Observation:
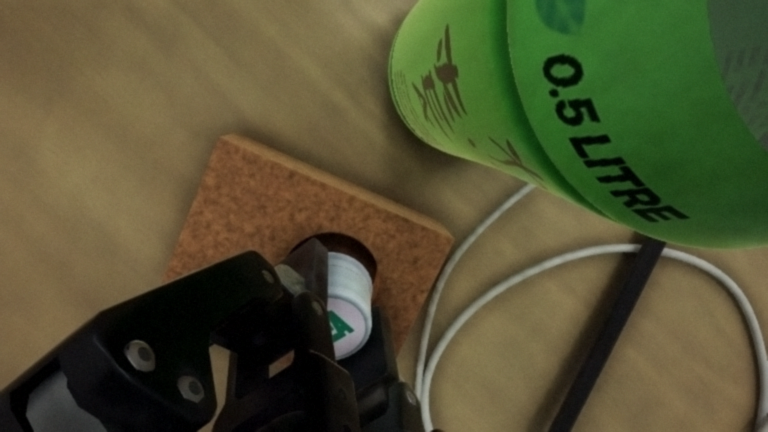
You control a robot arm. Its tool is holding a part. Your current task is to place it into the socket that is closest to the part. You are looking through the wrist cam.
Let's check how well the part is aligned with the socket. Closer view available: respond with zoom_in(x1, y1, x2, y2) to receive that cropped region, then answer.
zoom_in(220, 150, 430, 360)
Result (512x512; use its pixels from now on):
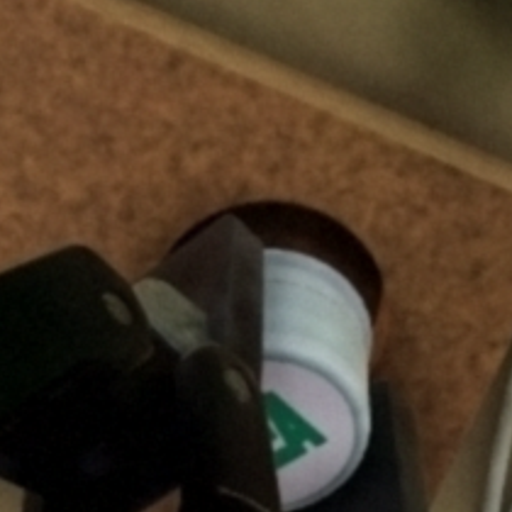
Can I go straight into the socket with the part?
Not yet. Swing the part's tail end 13° toward the viewer, pivoting on its leading end. Move the part 0.0022 m toward the viewer. Then guide it straight in.
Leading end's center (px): [266, 339]
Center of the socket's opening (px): [269, 317]
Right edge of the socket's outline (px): [388, 321]
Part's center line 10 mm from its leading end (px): [265, 377]
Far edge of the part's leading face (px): [262, 424]
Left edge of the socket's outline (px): [147, 312]
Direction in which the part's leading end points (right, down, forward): [-0.08, -0.43, 0.90]
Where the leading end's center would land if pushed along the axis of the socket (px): [267, 330]
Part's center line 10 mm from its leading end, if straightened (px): [265, 364]
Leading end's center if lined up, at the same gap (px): [268, 326]
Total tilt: 13°
